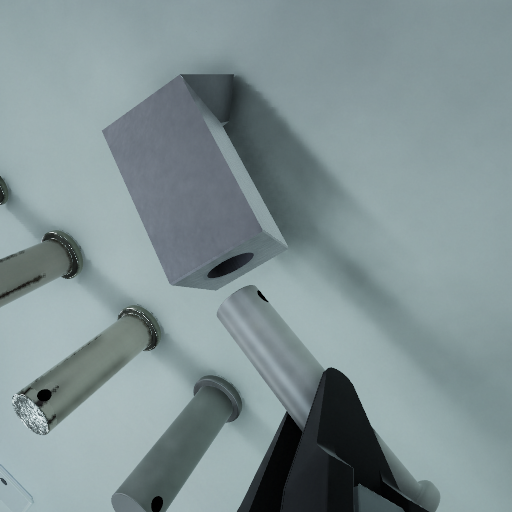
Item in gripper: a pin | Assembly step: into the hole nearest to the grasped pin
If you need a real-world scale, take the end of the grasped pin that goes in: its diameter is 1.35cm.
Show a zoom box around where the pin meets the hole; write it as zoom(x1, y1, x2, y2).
zoom(100, 170, 380, 450)
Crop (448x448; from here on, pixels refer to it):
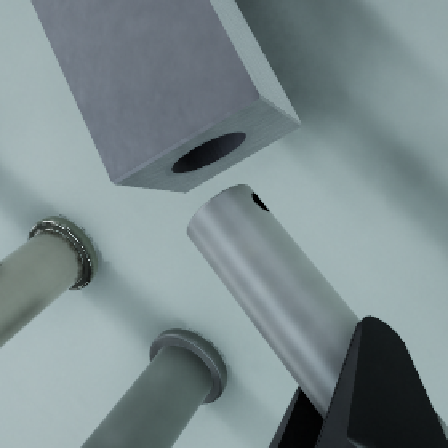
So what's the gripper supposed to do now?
Tilt the pin's tail end 12 deg left and 10 deg away from the camera, pivoting on its leading end. Move the pin 2.9 mm right and 2.5 mm toward the camera. Then guide it straight in.
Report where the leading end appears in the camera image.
(218, 209)
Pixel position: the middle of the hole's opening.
(209, 153)
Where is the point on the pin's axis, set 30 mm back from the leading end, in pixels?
(331, 354)
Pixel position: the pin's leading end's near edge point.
(210, 198)
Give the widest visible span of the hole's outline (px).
82 px
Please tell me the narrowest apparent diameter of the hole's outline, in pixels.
21 px
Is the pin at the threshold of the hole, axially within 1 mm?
no
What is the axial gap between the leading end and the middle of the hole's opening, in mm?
9.1 mm
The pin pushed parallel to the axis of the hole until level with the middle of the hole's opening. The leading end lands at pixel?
(195, 163)
